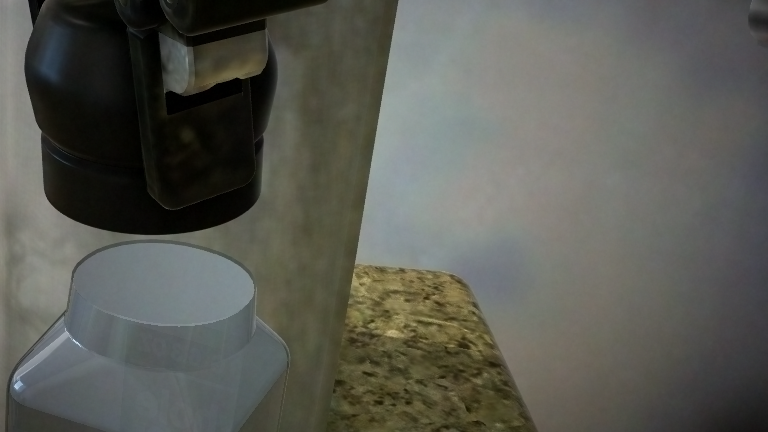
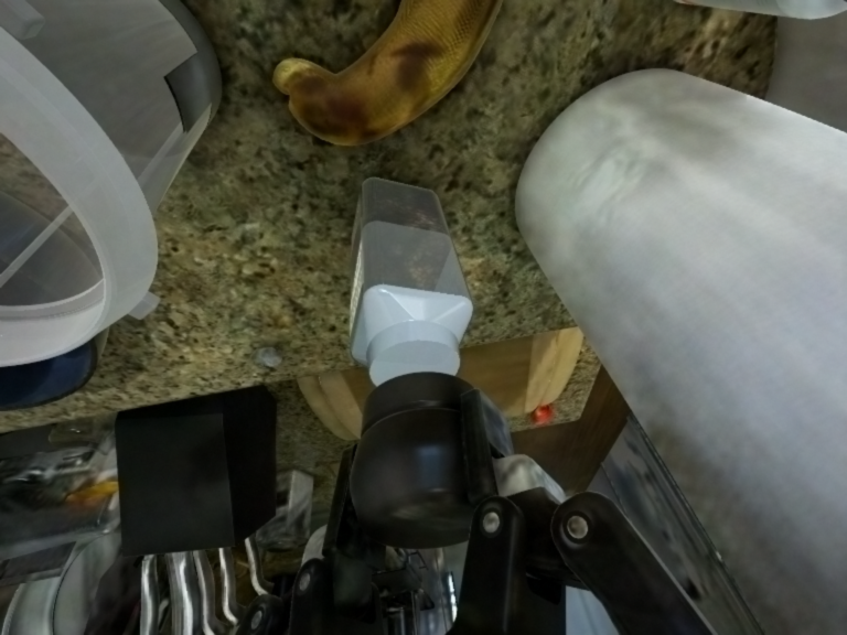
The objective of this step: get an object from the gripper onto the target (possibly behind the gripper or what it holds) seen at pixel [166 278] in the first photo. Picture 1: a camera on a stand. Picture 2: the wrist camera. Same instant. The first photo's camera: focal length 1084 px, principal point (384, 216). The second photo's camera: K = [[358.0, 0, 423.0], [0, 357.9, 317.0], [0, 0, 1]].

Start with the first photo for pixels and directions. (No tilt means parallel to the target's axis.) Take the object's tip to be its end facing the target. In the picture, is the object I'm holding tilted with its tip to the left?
No
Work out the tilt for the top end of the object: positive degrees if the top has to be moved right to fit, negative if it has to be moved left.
+4°
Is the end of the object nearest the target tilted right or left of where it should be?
right
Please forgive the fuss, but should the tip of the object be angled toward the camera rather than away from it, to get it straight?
Yes
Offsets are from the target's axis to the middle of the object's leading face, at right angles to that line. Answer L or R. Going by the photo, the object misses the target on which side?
L
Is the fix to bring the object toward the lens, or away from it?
Toward the lens, 1.1 mm.
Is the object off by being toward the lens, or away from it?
Away from the lens, 1.1 mm.
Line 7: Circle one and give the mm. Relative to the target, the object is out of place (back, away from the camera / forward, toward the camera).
Back, away from the camera, 1.1 mm
